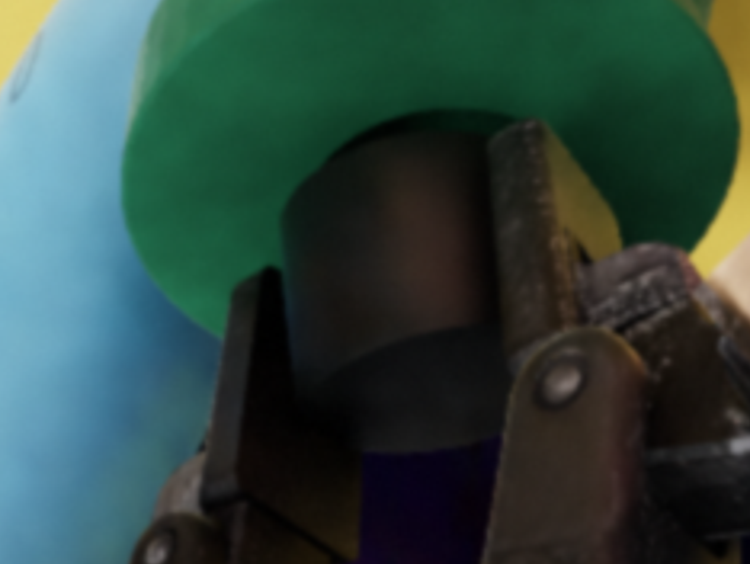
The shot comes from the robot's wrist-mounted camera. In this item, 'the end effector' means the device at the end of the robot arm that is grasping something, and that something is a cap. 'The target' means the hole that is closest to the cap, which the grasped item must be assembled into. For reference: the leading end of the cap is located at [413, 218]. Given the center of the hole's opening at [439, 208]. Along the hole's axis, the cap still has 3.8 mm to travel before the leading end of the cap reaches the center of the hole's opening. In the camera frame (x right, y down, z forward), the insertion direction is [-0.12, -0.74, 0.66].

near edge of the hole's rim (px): [424, 109]
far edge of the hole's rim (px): [450, 290]
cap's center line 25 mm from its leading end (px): [449, 381]
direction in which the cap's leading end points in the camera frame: [-0.19, -0.81, 0.56]
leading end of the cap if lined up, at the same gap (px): [442, 228]
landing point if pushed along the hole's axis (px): [410, 198]

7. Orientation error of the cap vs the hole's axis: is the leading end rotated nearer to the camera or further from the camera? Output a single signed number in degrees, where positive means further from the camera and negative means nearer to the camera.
-7.6

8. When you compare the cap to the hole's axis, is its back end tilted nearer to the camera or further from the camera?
further

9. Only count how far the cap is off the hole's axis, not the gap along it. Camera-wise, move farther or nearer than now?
Farther

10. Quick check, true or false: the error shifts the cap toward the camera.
True

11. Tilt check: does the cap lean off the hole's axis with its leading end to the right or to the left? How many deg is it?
left, 3.3°

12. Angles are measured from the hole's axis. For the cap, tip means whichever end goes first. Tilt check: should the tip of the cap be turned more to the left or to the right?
right
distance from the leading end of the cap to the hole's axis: 5 mm
